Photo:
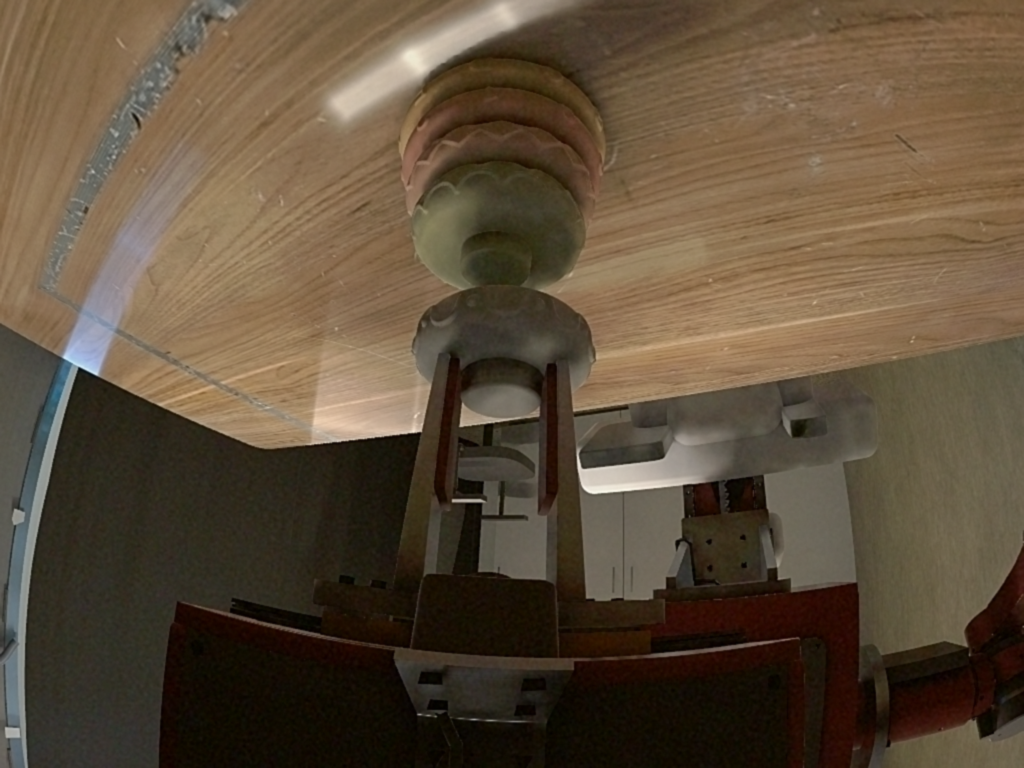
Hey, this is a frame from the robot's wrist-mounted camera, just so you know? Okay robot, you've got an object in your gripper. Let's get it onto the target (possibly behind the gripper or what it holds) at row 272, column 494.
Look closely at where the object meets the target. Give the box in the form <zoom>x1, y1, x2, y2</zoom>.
<zoom>310, 180, 590, 460</zoom>
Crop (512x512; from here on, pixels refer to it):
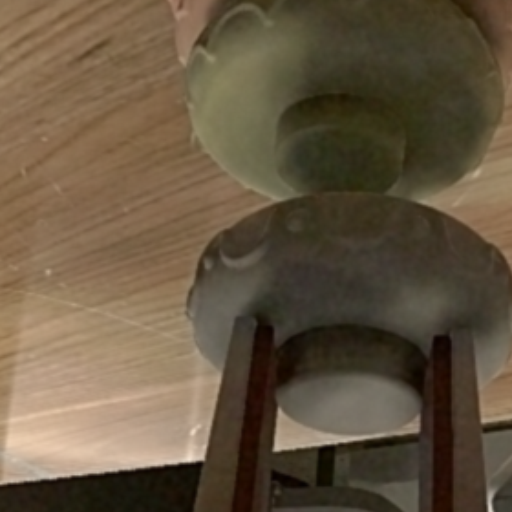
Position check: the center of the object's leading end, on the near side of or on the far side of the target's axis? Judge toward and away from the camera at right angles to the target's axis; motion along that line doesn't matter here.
far side
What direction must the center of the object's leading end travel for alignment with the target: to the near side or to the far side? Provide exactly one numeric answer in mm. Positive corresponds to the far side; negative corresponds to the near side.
-4.6
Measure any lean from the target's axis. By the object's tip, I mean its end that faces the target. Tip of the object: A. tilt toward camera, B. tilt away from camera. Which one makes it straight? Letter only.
A
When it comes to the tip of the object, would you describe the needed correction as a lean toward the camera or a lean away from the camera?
Toward
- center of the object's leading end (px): [356, 281]
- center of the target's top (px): [337, 170]
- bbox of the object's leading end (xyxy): [211, 185, 502, 353]
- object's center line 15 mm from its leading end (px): [352, 349]
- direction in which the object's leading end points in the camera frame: [0.04, -0.88, 0.48]
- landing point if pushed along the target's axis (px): [362, 185]
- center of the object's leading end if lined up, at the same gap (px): [328, 266]
